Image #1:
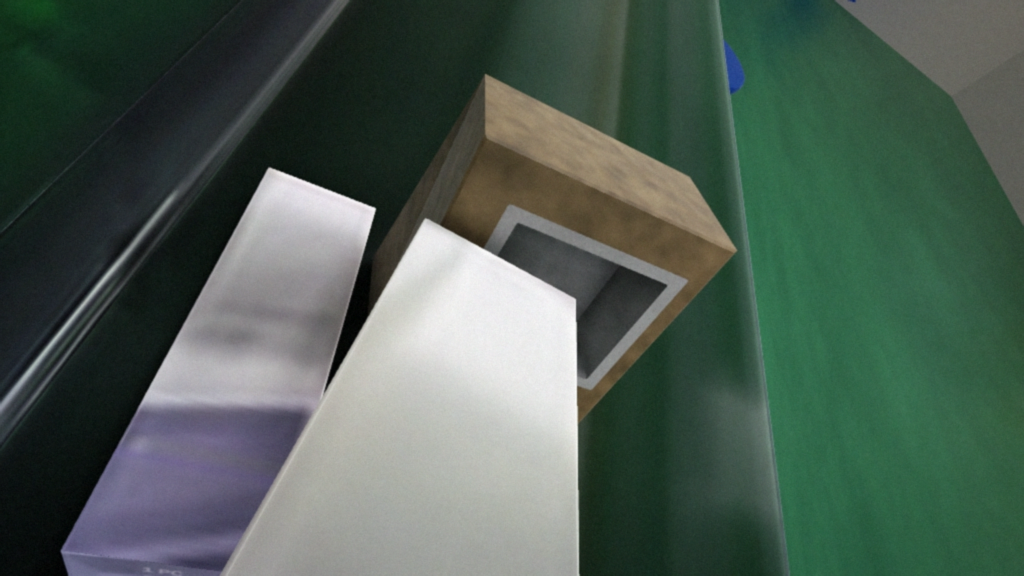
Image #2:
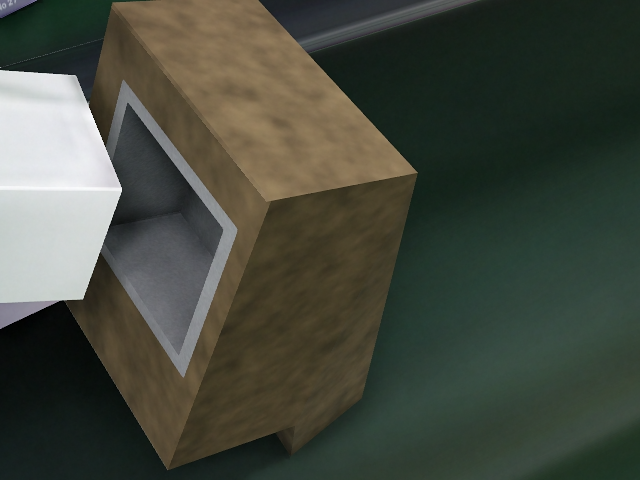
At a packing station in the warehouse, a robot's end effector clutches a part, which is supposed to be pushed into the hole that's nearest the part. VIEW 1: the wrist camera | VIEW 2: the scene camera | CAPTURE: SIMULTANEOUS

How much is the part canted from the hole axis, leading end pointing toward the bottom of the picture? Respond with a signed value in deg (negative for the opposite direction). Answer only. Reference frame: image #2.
9

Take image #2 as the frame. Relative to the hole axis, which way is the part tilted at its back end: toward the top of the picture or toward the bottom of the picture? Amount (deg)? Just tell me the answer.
9 degrees up

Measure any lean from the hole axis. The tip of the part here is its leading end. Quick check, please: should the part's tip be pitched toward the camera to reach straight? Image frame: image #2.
No

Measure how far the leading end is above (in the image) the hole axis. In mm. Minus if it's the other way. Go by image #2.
15.6

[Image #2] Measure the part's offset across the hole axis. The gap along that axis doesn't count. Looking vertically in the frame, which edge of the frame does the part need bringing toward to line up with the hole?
The bottom edge

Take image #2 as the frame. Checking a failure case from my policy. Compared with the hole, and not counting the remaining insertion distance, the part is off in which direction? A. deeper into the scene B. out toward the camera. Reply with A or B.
A

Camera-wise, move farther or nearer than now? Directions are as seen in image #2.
Nearer

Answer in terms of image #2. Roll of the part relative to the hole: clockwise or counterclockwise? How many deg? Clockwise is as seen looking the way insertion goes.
2 degrees clockwise

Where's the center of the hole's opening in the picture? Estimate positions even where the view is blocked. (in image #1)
(556, 310)

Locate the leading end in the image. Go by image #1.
(468, 314)

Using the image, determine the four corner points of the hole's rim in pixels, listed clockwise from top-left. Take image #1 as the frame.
(517, 222), (668, 285), (586, 379), (450, 334)

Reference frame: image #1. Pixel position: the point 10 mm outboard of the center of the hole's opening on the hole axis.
(559, 331)

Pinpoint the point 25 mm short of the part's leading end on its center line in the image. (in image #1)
(452, 367)

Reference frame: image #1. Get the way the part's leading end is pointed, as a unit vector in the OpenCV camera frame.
[0.10, -0.52, 0.85]

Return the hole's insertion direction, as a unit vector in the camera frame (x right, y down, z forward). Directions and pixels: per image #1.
[-0.04, -0.63, 0.78]

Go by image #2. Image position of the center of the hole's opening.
(153, 229)

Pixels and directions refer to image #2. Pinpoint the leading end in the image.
(79, 187)

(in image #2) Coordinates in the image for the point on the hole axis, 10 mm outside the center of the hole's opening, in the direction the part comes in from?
(121, 235)

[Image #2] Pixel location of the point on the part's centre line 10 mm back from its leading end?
(45, 186)

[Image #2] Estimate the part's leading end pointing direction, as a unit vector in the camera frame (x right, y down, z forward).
[0.84, -0.02, 0.53]

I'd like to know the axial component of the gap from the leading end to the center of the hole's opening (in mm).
8.2

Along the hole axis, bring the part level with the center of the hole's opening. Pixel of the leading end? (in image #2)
(104, 182)

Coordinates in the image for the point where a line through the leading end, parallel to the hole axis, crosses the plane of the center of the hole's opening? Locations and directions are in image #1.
(468, 296)

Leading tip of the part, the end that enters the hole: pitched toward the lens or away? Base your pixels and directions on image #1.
Away
